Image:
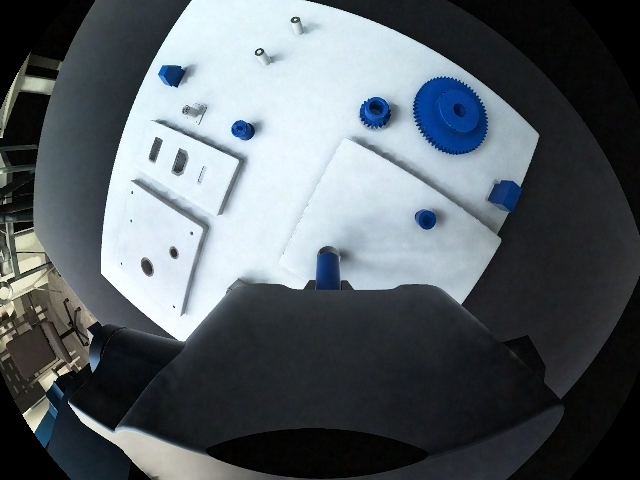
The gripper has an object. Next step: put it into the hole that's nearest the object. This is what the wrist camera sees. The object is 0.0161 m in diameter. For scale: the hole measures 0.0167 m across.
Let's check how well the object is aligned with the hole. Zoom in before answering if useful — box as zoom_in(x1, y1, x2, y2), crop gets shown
zoom_in(290, 210, 390, 310)
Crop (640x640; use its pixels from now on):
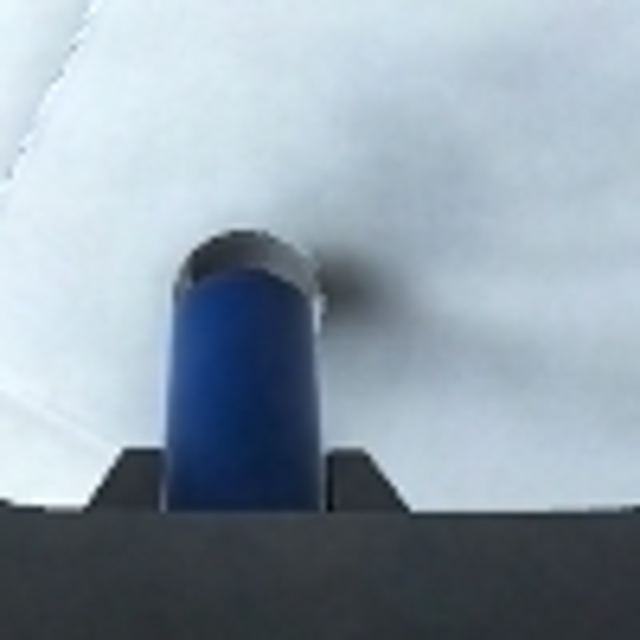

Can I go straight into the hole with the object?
No. Swing the object's rear end 9.2° left and 19.6° toward the camera, pivoting on its leading end. Then push it straight in.

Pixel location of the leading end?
(243, 323)

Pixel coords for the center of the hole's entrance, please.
(246, 302)

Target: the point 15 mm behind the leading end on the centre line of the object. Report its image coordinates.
(242, 417)

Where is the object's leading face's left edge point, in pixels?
(170, 312)

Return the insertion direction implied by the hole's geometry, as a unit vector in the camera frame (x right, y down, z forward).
[0.11, -0.24, 0.97]

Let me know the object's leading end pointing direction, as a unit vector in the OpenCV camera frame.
[0.03, -0.57, 0.82]

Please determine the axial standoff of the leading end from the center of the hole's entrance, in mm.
7.2

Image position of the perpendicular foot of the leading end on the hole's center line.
(241, 322)

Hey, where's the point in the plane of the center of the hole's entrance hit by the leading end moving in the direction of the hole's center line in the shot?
(248, 303)
